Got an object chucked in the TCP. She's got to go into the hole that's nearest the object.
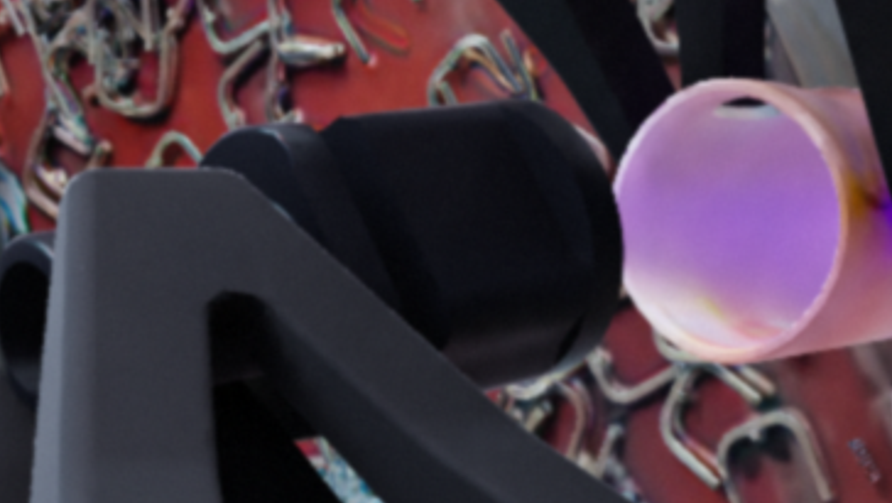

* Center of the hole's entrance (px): [723, 221]
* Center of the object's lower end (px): [527, 236]
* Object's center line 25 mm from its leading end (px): [323, 274]
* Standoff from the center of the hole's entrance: 27.6 mm
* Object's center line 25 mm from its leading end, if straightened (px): [350, 245]
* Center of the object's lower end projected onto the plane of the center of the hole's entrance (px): [680, 229]
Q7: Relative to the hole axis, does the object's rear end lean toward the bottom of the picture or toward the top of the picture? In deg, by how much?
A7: Down, 6°
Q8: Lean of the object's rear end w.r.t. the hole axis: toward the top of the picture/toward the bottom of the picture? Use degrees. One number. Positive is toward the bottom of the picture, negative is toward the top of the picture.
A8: 6
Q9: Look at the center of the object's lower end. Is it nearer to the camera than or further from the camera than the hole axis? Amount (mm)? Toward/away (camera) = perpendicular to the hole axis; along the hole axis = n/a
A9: Further, 5.7 mm
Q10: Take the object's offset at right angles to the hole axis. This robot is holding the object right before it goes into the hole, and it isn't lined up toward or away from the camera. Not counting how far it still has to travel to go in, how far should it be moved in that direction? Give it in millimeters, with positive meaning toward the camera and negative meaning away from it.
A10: +5.7 mm
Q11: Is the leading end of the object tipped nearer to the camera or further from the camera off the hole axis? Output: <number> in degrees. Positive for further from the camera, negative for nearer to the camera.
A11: -9
